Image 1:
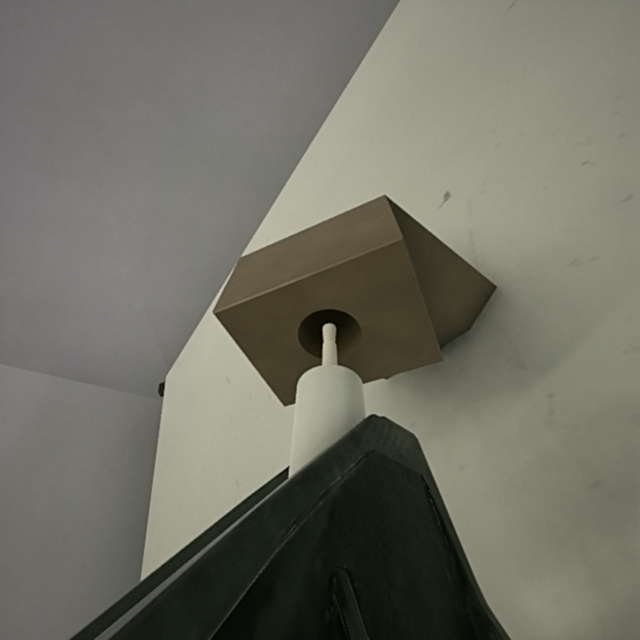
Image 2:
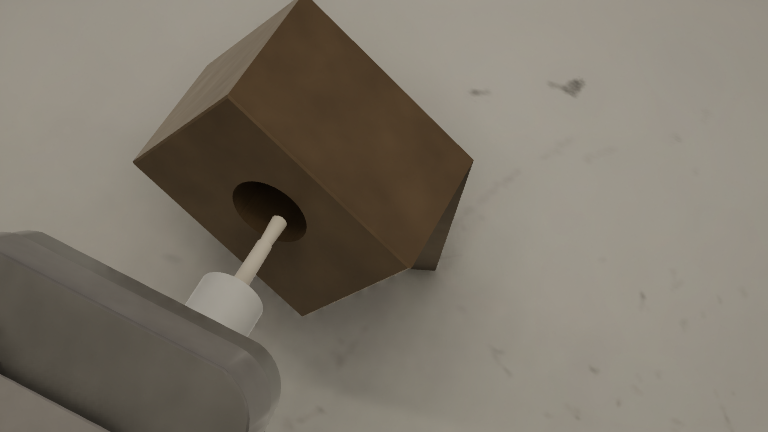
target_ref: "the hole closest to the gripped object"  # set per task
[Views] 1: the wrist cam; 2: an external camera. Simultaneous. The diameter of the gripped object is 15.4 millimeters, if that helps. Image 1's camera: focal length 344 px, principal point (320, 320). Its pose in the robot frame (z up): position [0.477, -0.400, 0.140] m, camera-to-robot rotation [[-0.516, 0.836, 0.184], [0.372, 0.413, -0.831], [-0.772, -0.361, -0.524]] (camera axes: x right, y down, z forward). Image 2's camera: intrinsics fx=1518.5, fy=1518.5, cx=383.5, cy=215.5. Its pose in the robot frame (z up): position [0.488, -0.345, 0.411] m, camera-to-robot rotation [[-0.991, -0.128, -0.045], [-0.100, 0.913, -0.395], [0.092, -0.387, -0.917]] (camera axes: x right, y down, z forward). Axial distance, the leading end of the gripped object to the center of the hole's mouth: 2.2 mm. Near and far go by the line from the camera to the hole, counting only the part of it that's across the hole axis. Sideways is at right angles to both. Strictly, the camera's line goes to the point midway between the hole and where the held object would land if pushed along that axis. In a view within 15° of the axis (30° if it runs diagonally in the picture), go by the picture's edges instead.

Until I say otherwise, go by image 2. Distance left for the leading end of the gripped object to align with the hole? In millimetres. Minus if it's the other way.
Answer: +3.1
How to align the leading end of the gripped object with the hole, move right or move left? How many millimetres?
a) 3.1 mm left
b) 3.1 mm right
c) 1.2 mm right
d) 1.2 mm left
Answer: a
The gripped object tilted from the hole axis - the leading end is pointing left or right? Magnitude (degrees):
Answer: left, 1.0°
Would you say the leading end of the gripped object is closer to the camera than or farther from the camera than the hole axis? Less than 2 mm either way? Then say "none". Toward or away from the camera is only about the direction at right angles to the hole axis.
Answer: closer
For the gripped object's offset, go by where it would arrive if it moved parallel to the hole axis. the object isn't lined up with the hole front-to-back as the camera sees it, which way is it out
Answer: forward, toward the camera
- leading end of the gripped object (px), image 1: (329, 326)
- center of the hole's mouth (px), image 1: (329, 335)
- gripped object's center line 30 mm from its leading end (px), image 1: (330, 406)
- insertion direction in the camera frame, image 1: [0.03, -0.58, 0.81]
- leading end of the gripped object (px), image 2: (281, 218)
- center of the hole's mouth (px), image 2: (269, 212)
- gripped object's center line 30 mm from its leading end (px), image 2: (221, 313)
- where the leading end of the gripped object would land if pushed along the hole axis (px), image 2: (285, 211)
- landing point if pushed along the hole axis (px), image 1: (329, 322)
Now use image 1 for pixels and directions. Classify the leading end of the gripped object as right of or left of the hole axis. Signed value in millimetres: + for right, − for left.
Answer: -0.1
